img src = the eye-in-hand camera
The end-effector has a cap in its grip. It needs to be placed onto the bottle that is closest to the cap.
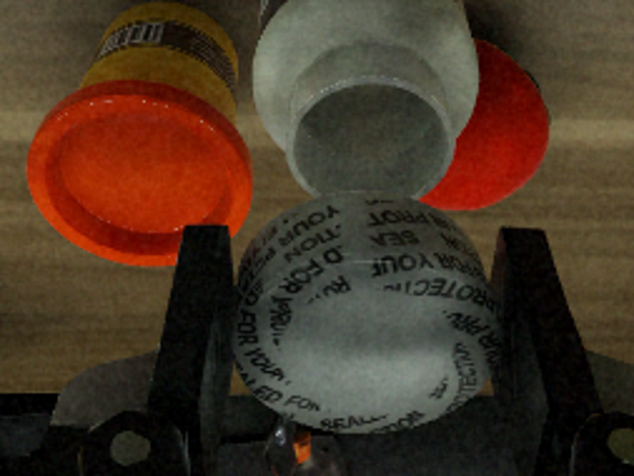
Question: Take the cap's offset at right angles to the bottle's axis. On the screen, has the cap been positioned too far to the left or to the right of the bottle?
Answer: It has been positioned too far to the left.
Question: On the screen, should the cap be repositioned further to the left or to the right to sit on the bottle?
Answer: It should be repositioned further to the right.
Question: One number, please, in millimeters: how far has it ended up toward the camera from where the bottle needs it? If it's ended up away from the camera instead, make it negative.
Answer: -2 mm
